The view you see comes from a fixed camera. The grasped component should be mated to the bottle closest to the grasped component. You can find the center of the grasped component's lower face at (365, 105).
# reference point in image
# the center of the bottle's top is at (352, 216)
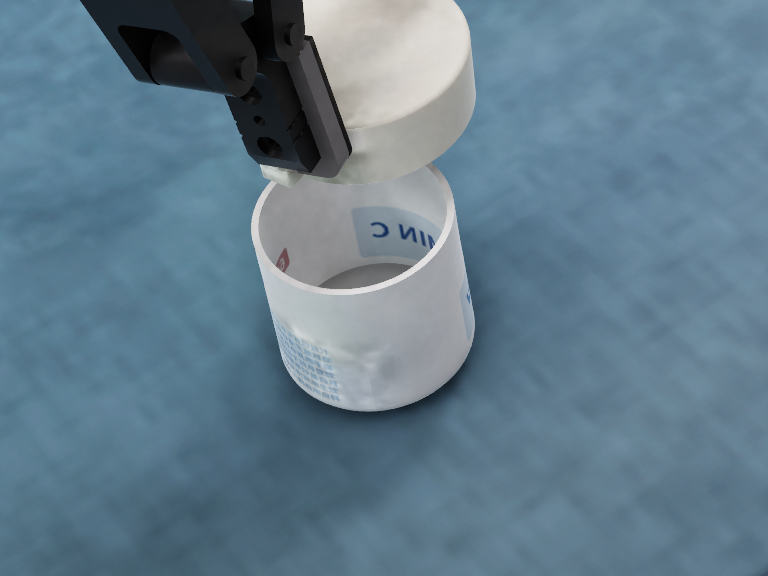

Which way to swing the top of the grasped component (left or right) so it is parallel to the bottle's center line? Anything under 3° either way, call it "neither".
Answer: neither
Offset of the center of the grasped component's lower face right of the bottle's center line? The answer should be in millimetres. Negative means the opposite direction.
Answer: 8
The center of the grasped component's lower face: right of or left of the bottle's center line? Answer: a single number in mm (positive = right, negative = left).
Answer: 8
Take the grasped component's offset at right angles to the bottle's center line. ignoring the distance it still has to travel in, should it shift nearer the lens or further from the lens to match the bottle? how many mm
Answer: nearer the lens, 25 mm
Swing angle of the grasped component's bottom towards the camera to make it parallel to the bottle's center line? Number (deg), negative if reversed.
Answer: -1
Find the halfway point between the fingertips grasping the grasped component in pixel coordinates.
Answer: (361, 66)
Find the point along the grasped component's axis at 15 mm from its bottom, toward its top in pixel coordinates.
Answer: (356, 59)
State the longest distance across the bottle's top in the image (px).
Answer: 206 px
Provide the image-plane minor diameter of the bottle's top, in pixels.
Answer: 150 px
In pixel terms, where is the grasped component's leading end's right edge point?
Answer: (474, 82)
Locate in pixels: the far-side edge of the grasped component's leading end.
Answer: (350, 33)
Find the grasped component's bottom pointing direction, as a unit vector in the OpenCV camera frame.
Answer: [0.14, 0.66, 0.74]
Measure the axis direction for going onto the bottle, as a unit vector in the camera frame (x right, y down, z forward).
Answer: [0.13, 0.64, 0.76]
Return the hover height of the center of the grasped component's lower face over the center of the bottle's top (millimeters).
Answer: 10 mm
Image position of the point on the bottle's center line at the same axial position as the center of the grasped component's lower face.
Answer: (345, 186)
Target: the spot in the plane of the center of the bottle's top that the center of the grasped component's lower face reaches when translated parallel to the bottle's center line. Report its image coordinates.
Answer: (371, 135)
